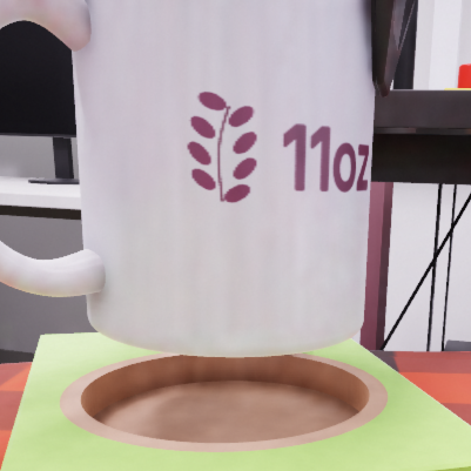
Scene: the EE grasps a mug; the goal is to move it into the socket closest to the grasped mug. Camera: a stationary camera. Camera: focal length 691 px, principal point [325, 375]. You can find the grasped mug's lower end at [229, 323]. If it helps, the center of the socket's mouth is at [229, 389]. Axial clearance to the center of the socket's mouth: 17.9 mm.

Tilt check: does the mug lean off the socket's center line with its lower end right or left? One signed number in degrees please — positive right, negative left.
-1.1

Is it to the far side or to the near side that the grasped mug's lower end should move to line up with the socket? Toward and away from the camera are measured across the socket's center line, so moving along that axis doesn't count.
near side

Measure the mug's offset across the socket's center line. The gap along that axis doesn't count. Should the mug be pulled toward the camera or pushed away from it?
pulled
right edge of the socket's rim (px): [367, 387]
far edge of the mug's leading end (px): [229, 297]
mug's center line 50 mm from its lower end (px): [231, 156]
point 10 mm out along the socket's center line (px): [228, 357]
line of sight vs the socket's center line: 71.4°
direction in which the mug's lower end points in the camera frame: [-0.05, 0.95, 0.31]
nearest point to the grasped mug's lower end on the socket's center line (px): [228, 332]
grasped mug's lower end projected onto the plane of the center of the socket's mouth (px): [230, 378]
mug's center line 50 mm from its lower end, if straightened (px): [227, 155]
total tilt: 1.2°
